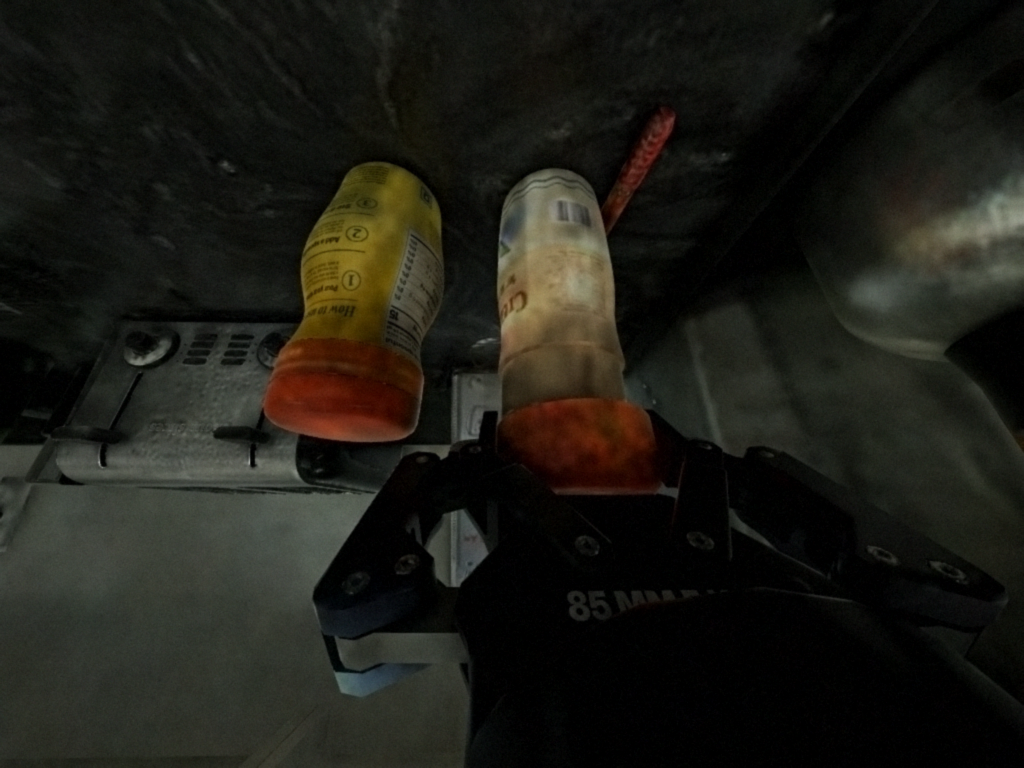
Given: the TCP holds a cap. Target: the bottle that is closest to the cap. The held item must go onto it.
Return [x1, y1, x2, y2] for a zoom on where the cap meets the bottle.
[470, 260, 760, 550]
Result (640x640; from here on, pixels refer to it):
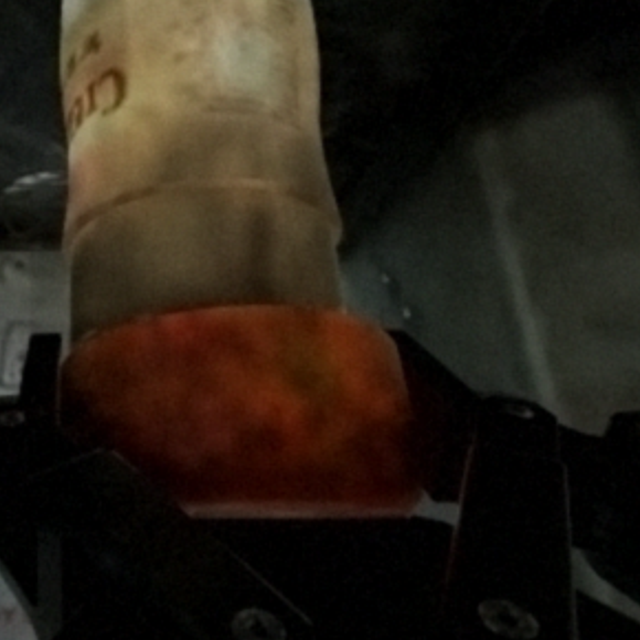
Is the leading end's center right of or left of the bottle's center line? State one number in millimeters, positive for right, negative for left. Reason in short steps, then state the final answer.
Leading end at [220, 375], bottle at [205, 353]
Gap along the axis ≈ 9.6 mm
Pushed straight on, it lands at [217, 335]
Its miss has a component of 13.4 px right
Scale that way ≈ 4.14 px/mm
Offset = 13.4 / 4.14 = 3.2 mm
Answer: 3.2
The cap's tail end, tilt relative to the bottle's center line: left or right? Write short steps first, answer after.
Leading end at [220, 375]
20 mm back along its center line: [230, 463]
If it were straight, that would be at [227, 465]
The difference has a component of 2.5 px right
At about 4.69 px/mm, that's 2.5 / 4.69 = 0.5 mm
Its tail end leans asin(0.5 / 20) = 1° that way, so its leading end points left
Answer: right
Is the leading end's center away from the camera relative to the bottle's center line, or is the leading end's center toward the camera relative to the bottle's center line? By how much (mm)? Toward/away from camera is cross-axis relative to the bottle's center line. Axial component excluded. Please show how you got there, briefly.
Leading end at [220, 375], bottle at [205, 353]
Gap along the axis ≈ 9.6 mm
Pushed straight on, it lands at [217, 335]
Its miss has a component of 16.8 px toward the camera
Scale that way ≈ 1.19 px/mm
Offset = 16.8 / 1.19 = 14.1 mm
Answer: toward, 14.1 mm
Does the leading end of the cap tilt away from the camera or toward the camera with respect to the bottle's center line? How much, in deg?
away, 5°
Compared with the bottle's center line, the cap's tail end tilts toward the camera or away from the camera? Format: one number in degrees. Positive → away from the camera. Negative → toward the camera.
-5
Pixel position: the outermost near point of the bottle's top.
[200, 306]
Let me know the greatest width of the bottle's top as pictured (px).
279 px
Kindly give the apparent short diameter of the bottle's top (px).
78 px
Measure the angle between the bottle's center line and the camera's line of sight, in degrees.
74°
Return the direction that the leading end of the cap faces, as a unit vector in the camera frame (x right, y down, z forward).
[-0.01, -0.88, 0.48]
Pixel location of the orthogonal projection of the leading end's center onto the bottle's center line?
[208, 390]
